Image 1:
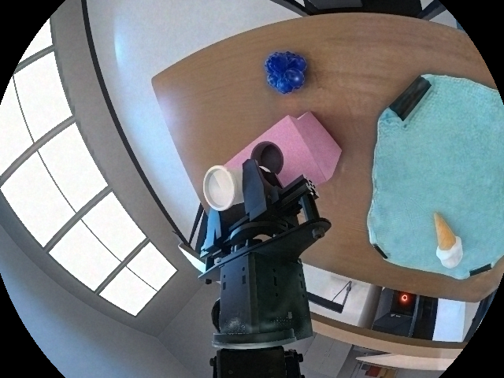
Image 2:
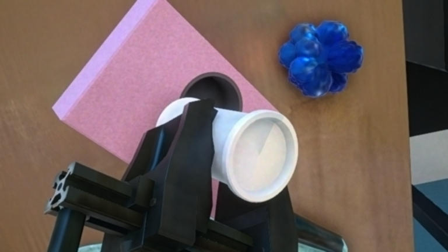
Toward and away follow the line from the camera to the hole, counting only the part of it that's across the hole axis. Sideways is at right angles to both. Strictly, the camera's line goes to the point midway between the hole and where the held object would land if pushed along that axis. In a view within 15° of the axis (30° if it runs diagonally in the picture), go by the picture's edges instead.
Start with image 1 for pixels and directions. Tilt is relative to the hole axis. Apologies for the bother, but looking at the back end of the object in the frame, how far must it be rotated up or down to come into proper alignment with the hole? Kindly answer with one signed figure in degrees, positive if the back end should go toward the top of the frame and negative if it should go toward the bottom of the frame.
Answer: -6°
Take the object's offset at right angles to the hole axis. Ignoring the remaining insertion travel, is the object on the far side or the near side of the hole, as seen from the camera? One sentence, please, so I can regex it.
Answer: It is on the far side.
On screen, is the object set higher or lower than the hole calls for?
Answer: lower
